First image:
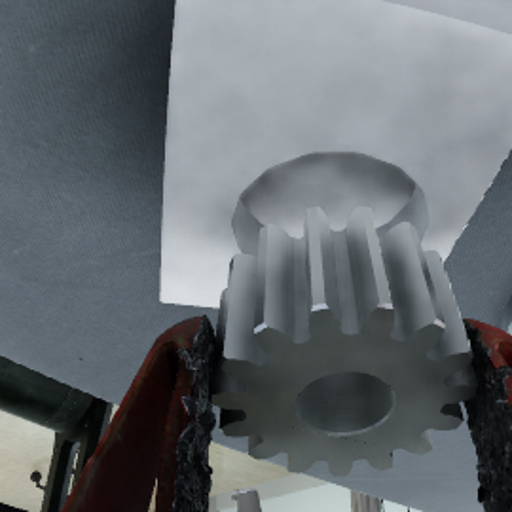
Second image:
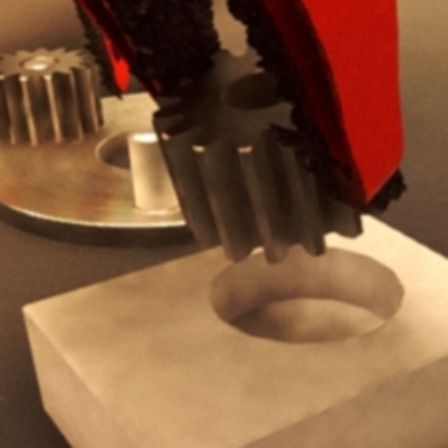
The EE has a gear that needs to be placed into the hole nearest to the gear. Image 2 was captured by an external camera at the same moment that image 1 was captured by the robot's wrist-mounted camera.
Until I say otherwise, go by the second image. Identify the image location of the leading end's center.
[288, 199]
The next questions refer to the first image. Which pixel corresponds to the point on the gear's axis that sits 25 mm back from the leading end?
[345, 405]
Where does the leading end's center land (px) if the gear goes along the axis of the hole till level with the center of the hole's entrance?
[328, 208]
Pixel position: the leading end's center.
[335, 300]
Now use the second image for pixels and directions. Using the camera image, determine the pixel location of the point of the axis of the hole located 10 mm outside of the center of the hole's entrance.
[306, 249]
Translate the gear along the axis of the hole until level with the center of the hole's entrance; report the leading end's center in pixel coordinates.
[290, 301]
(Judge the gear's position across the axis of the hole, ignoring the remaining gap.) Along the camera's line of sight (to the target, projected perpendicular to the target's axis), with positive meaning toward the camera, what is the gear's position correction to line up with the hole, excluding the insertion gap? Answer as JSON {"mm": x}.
{"mm": -4.8}
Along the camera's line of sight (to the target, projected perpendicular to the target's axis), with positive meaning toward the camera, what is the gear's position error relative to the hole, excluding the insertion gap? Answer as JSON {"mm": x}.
{"mm": 4.8}
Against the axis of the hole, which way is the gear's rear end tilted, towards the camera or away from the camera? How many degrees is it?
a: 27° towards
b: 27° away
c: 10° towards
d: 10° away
c
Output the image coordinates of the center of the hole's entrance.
[306, 289]
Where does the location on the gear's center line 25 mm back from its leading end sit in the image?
[262, 88]
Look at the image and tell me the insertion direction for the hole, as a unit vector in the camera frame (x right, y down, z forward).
[0.00, 0.85, 0.53]
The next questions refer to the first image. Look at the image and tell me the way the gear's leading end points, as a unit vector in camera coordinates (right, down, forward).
[0.00, -0.66, 0.75]
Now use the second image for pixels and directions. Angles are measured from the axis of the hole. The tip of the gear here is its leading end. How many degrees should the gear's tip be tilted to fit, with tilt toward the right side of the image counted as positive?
-10°
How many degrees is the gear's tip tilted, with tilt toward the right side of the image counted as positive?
10°
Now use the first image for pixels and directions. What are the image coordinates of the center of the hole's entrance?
[331, 227]
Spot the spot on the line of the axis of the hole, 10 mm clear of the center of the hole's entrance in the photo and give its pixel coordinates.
[334, 262]
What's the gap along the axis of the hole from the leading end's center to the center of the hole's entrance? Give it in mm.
23.9 mm
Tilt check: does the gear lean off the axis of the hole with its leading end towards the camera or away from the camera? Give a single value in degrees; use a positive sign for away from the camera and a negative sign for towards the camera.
14
